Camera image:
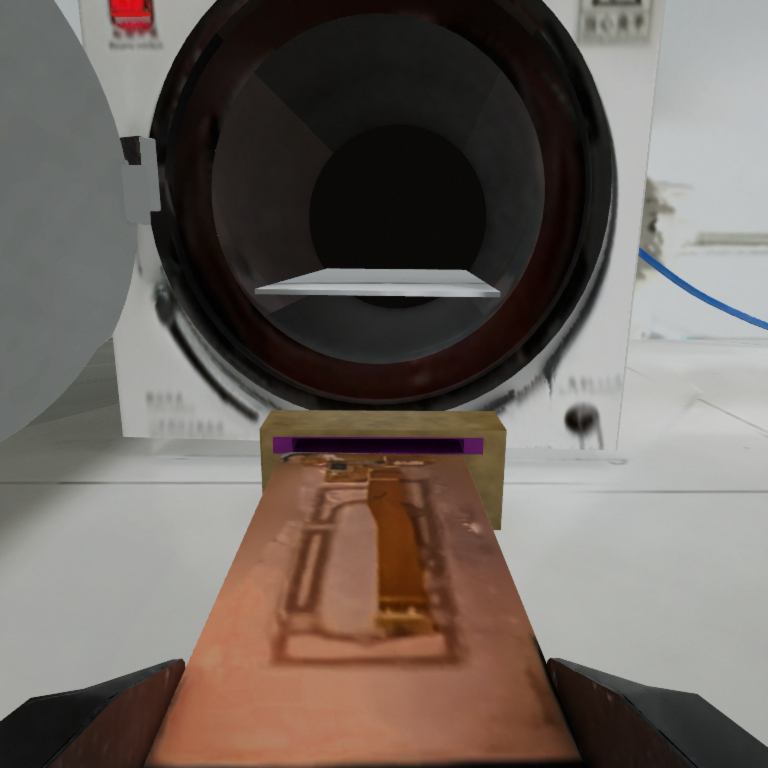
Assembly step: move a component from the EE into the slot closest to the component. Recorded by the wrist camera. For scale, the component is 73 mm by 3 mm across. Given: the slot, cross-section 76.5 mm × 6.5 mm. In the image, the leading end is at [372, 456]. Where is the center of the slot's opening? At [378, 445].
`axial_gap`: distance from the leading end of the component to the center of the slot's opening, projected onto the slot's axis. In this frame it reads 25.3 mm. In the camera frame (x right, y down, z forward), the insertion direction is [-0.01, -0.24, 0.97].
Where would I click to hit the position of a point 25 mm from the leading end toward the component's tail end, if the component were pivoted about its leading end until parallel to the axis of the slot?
[371, 481]

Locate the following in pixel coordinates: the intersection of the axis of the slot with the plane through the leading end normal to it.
[377, 467]

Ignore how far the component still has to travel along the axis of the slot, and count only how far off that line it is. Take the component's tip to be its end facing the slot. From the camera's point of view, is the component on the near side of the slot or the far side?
The near side.

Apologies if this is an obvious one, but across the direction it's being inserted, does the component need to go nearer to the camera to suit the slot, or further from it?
further

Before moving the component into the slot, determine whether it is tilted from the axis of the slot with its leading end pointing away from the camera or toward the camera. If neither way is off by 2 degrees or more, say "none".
none

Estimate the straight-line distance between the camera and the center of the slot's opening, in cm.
26.1 cm

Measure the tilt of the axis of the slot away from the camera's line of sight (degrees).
19.8 degrees

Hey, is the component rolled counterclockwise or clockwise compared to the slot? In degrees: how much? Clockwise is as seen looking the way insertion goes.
Clockwise, 1.0 degrees

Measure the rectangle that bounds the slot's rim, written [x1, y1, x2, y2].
[292, 438, 464, 452]

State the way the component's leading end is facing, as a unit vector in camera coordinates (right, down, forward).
[-0.01, -0.24, 0.97]

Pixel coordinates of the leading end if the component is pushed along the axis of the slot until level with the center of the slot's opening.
[373, 436]

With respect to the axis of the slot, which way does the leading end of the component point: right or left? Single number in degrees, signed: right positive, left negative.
-0.4

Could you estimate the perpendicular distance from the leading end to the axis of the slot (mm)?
4.9 mm
